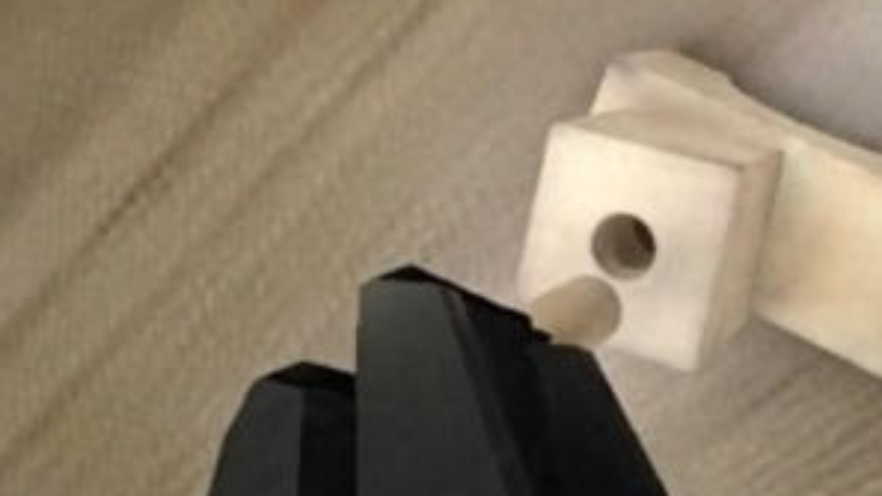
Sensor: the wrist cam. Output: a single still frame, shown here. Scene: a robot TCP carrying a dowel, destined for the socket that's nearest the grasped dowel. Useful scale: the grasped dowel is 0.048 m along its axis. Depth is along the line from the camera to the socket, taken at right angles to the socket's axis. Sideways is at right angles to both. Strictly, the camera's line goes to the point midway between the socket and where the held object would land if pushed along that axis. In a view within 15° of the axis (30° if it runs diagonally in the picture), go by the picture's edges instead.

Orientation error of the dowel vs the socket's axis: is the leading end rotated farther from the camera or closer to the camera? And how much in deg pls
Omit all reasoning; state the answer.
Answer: 0 degrees

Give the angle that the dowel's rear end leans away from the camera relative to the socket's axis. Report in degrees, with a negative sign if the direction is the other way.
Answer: 0
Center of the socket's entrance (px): (622, 247)
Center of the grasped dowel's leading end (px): (590, 308)
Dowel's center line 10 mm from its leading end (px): (560, 327)
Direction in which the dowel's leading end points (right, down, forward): [0.36, -0.07, 0.93]
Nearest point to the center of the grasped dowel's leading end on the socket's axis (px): (583, 267)
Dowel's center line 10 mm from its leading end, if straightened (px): (560, 327)
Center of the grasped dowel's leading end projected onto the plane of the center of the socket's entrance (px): (628, 284)
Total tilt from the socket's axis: 0 degrees
